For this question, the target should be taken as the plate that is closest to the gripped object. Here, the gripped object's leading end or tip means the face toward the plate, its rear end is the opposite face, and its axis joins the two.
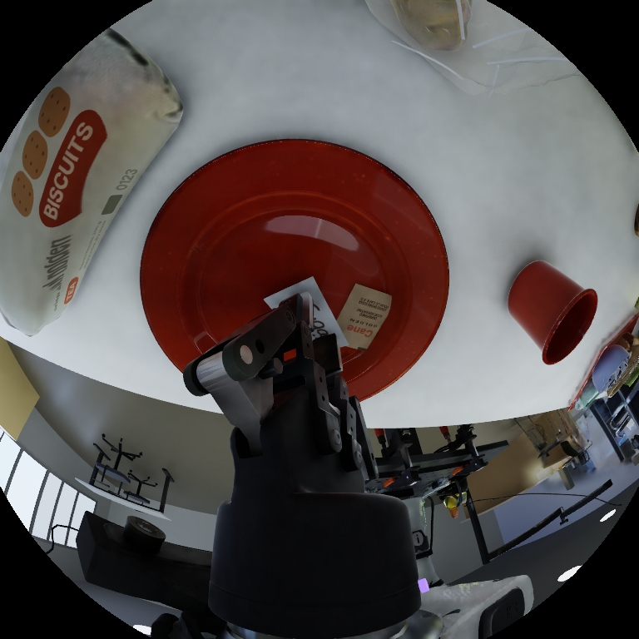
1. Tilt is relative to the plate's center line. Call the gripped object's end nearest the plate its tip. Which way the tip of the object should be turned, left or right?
It should be turned to the left.

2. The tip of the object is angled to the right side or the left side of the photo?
It is angled to the right side.

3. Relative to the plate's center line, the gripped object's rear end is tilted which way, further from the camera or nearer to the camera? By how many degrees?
5° further

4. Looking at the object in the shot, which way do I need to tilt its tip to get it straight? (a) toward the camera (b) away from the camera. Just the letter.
b
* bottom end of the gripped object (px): (309, 320)
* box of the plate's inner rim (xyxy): [147, 143, 442, 406]
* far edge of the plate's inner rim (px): (298, 407)
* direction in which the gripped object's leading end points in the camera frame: [0.16, -0.64, 0.75]
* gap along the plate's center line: 7.0 mm
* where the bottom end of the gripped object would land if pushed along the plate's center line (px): (309, 314)
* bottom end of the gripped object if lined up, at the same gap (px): (293, 320)
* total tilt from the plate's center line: 14°
